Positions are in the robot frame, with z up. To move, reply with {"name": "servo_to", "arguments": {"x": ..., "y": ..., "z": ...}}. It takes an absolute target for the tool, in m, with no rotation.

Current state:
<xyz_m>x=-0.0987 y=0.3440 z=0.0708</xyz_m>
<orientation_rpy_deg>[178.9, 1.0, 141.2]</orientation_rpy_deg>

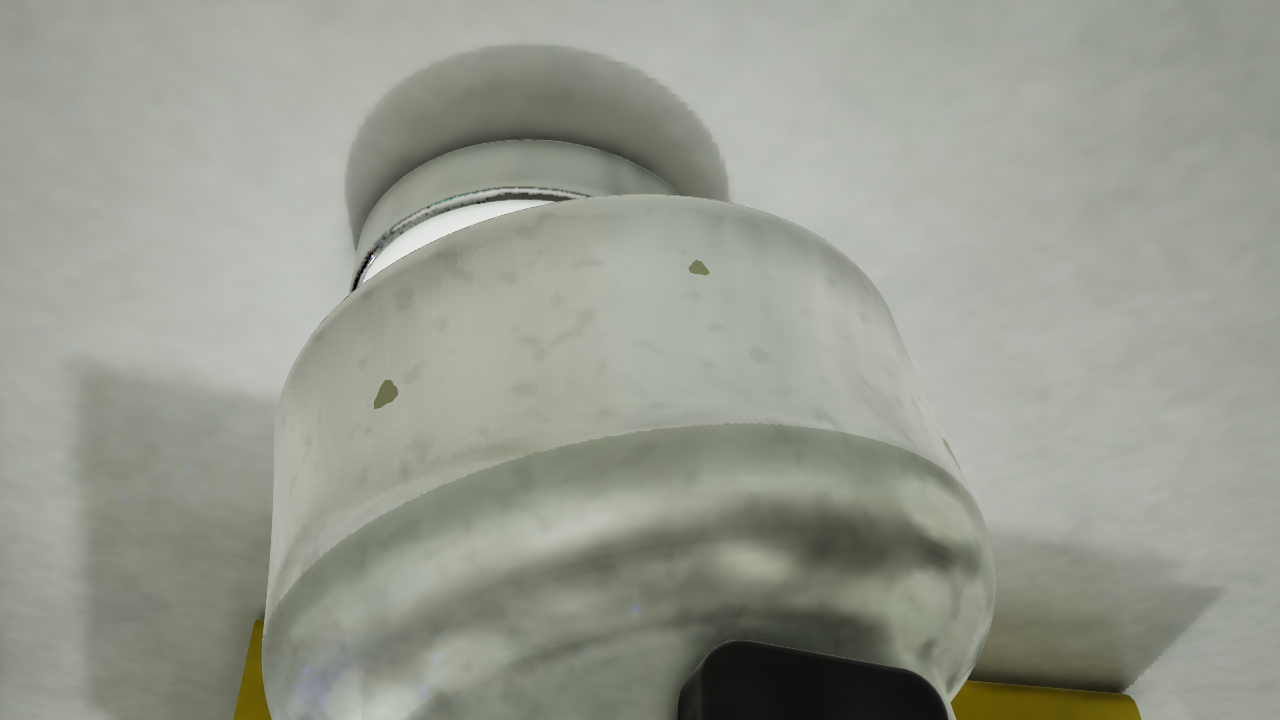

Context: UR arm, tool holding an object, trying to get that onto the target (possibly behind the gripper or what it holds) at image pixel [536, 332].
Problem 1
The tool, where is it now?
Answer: x=-0.0987 y=0.3440 z=0.0708
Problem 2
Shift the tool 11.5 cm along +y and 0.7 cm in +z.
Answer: {"name": "servo_to", "arguments": {"x": -0.0987, "y": 0.4590, "z": 0.0778}}
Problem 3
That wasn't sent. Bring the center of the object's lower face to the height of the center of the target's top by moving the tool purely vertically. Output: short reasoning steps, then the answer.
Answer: Now at x=-0.0987 y=0.3440 z=0.0708
Move by x=0.0000 y=0.0000 z=-0.0409
x: -0.0987 + 0.0000 = -0.0987
y: 0.3440 + 0.0000 = 0.3440
z: 0.0708 - 0.0409 = 0.0299
Answer: {"name": "servo_to", "arguments": {"x": -0.0987, "y": 0.3440, "z": 0.0299}}
